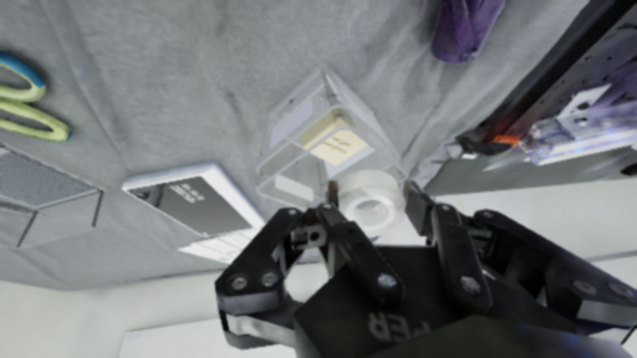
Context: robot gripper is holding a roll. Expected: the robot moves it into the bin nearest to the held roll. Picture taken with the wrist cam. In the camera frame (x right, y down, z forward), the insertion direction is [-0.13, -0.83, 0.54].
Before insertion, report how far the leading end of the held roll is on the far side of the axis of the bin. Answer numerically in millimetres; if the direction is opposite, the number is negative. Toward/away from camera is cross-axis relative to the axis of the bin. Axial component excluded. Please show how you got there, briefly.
Leading end at (366,196), bin at (334,184)
Gap along the axis ≈ 18.9 mm
Pushed straight in, it lands at (360,177)
Its miss has a component of 0.6 px closer to the camera
Scale that way ≈ 0.61 px/mm
Offset = 0.6 / 0.61 = 1.0 mm
Final answer: -1.0

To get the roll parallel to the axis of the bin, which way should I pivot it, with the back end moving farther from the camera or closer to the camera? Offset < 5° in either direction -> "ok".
farther

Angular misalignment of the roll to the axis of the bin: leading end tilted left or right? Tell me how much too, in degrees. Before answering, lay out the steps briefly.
Leading end at (366,196)
10 mm back along its center line: (368,205)
If it were straight, that would be at (369,207)
The difference has a component of 0.8 px left
At about 1.32 px/mm, that's 0.8 / 1.32 = 0.6 mm
Its back end leans asin(0.6 / 10) = 3° that way, so its leading end points right
Final answer: right, 3°

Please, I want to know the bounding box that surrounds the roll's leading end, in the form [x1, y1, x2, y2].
[332, 169, 400, 219]

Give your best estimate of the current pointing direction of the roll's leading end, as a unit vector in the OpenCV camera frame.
[0.01, -0.60, 0.80]
